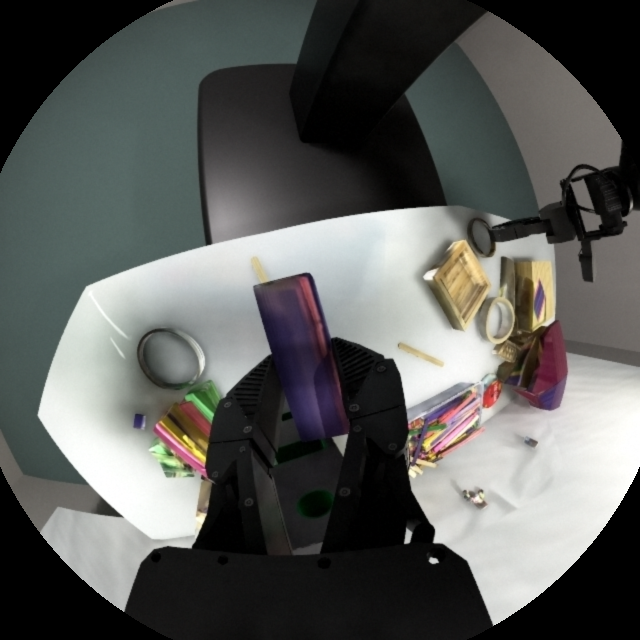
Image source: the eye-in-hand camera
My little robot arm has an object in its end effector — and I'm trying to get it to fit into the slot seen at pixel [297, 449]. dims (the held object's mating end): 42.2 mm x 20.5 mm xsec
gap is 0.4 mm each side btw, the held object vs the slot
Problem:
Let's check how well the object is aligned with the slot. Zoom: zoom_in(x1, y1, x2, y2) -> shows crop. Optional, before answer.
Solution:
zoom_in(200, 280, 510, 590)
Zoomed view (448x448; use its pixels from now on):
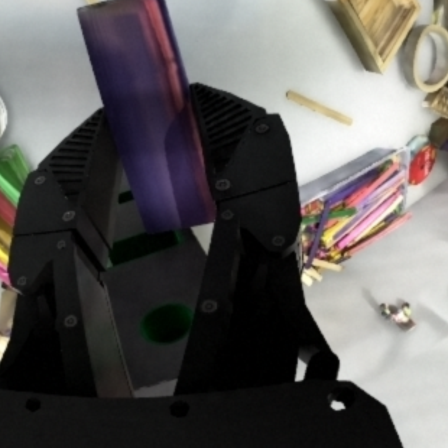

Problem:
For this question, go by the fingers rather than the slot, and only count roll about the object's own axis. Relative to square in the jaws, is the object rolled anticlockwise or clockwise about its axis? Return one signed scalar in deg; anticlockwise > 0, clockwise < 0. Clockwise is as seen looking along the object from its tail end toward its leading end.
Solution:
0

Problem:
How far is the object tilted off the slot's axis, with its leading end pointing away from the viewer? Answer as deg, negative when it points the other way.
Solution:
5

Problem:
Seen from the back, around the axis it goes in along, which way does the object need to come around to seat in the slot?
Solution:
Counterclockwise

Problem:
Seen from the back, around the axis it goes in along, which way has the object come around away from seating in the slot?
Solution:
Clockwise

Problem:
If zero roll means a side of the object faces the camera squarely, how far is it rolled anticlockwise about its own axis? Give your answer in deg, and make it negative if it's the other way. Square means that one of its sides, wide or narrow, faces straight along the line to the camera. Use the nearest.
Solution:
-9

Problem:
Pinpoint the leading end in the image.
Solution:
[185, 218]

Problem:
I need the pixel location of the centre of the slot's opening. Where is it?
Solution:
[140, 245]

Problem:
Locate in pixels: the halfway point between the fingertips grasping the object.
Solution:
[155, 118]

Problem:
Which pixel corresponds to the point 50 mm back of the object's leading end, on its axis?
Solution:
[162, 142]

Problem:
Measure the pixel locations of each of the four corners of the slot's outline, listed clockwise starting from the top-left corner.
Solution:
[103, 246], [171, 223], [181, 242], [106, 267]

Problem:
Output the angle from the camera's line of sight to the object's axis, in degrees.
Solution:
50°

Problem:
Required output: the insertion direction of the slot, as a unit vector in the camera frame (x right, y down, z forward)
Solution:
[0.26, 0.95, 0.15]

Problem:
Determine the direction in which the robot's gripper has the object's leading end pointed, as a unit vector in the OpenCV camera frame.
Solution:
[0.24, 0.94, 0.24]

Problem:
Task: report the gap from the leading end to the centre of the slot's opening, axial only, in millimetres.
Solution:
9 mm

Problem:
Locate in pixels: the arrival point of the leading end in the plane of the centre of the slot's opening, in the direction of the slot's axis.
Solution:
[190, 231]

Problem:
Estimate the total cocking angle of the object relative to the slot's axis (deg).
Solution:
5°
